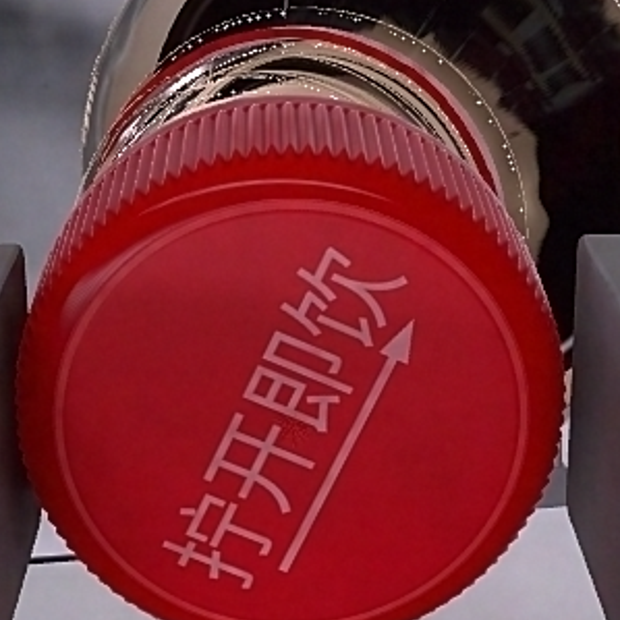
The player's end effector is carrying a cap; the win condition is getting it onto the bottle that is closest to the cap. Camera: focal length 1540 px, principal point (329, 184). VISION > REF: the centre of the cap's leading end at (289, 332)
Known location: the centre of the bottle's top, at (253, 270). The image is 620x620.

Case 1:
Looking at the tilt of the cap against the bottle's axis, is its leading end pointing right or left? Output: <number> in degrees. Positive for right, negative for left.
-12
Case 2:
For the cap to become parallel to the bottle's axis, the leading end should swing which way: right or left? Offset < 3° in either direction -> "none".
Right
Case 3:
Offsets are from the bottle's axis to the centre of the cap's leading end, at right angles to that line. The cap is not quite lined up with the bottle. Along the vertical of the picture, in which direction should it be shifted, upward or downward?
Upward
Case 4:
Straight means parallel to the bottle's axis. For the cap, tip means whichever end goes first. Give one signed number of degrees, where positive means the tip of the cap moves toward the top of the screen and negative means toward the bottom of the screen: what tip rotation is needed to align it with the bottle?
-11
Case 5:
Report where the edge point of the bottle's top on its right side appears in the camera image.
(453, 276)
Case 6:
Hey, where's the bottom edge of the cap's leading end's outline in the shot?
(289, 550)
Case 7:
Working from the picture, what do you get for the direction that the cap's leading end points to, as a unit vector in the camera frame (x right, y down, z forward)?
[-0.04, -0.30, 0.95]
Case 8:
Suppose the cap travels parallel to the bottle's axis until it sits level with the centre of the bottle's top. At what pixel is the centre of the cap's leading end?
(303, 317)
